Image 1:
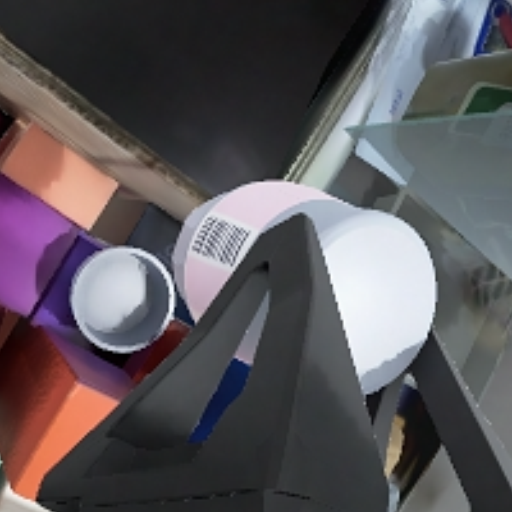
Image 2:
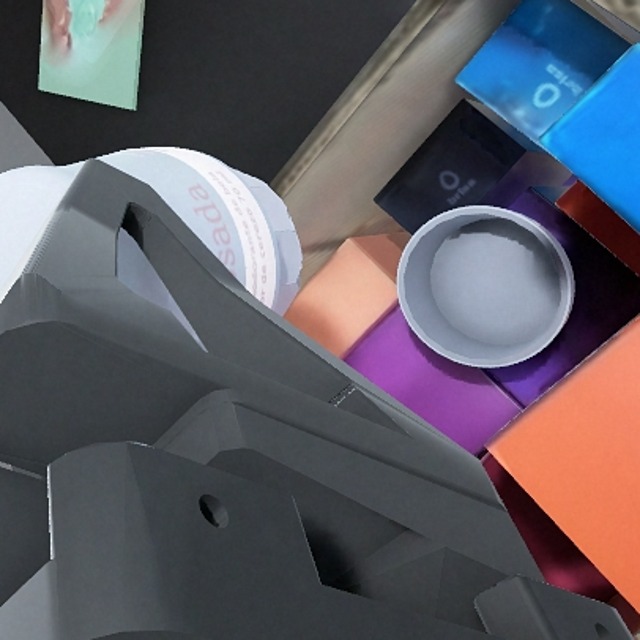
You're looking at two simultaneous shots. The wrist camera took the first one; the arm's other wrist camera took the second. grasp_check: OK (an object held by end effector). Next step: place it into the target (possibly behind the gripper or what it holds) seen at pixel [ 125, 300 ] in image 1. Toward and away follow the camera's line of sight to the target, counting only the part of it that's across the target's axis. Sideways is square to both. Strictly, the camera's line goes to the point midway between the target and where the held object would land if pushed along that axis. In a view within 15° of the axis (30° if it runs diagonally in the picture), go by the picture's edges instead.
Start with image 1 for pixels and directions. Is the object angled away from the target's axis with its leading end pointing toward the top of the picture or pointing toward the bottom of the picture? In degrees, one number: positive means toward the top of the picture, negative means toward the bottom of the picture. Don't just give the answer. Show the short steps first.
Leading end at (236, 258)
50 mm back along its center line: (317, 289)
If it were straight, that would be at (319, 281)
The difference has a component of 8.3 px toward the bottom of the picture
At about 3.77 px/mm, that's 8.3 / 3.77 = 2.2 mm
Its rear end leans asin(2.2 / 50) = 3° that way, so its leading end points toward the top of the picture
So: 3

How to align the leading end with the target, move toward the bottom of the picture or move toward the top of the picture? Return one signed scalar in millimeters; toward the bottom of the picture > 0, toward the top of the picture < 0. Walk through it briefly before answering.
Leading end at (236, 258), target at (125, 300)
Gap along the axis ≈ 107.6 mm
Pushed straight in, it lands at (143, 229)
Its miss has a component of 71.2 px toward the top of the picture
Scale that way ≈ 2.0 px/mm
Offset = 71.2 / 2.0 = 35.6 mm
So: 35.6
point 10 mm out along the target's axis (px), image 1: (130, 304)
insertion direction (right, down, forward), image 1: [-0.54, 0.03, 0.84]
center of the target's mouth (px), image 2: (478, 286)
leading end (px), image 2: (217, 256)
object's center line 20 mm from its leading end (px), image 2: (175, 264)
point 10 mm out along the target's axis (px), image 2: (469, 289)
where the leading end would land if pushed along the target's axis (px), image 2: (377, 237)

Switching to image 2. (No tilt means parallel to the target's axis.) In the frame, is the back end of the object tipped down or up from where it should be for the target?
down

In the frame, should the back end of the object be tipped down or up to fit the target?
up
